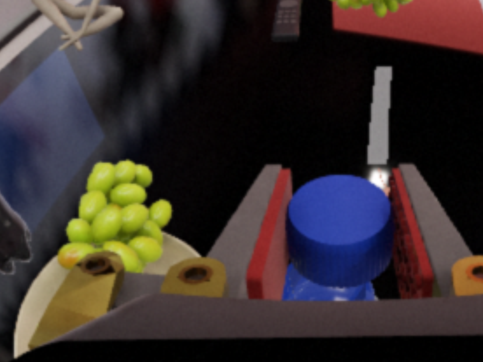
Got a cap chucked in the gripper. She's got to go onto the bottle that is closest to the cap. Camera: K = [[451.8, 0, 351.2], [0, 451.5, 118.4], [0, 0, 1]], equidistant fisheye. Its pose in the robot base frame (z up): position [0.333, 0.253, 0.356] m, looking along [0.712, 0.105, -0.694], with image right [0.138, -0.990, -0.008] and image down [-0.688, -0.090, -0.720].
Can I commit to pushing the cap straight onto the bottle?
Not yet. Tilt the cap's top 12° towards the camera, pivoting on its leading end. Move the cap 5.7 mm left and 4.6 mm towards the camera. Then slide it straight on.
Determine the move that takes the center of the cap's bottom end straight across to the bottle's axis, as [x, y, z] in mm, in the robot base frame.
[-5.9, 4.4, 0.0]
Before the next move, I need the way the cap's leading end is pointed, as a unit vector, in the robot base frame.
[-0.20, -0.02, -0.98]
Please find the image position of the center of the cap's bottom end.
(340, 246)
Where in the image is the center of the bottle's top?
(324, 277)
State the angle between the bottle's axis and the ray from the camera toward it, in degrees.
26°
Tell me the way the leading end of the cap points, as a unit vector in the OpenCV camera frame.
[0.00, 0.84, 0.54]
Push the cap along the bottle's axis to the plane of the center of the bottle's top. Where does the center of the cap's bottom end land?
(341, 262)
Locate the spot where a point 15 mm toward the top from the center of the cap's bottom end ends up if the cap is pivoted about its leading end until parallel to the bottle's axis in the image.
(339, 218)
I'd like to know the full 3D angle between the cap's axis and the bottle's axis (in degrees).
12°
